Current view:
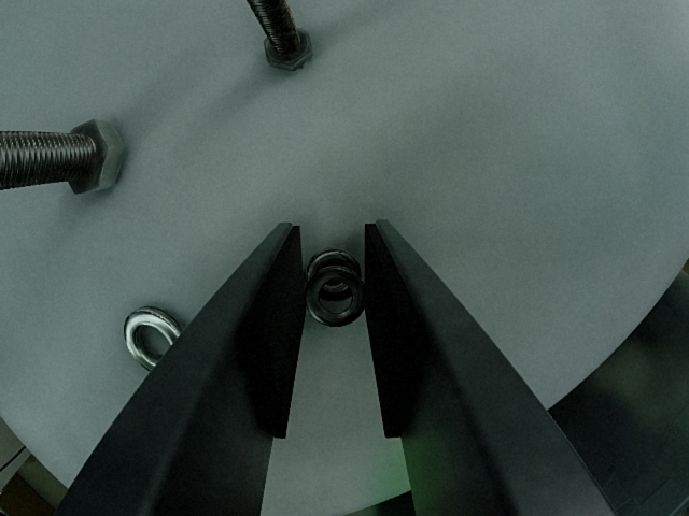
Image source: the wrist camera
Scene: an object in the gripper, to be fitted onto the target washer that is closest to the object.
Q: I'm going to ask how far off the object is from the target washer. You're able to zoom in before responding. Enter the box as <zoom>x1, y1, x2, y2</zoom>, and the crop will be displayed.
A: <zoom>270, 230, 380, 340</zoom>
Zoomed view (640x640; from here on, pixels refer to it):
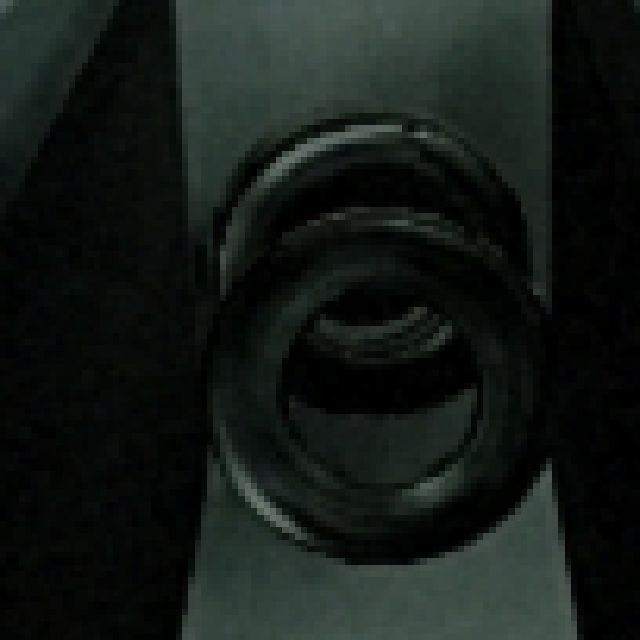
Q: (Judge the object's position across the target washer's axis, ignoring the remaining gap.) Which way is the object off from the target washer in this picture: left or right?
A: right
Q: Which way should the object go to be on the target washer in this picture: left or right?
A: left
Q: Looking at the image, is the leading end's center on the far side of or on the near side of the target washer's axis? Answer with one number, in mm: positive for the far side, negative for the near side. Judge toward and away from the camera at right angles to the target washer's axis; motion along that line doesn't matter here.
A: 2.3
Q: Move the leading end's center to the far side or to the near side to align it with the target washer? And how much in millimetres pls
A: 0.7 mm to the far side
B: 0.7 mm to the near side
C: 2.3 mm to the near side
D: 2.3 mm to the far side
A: C
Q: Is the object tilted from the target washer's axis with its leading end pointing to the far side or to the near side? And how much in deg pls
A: 10 degrees to the far side
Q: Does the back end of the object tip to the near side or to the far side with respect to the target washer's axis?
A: Near side
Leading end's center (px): [381, 385]
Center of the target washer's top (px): [372, 273]
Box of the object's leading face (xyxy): [203, 207, 561, 556]
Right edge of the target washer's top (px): [533, 284]
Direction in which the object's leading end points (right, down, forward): [-0.02, -0.09, 1.00]
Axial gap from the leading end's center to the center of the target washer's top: 12.2 mm
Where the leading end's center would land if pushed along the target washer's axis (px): [385, 309]
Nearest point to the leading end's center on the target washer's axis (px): [366, 346]
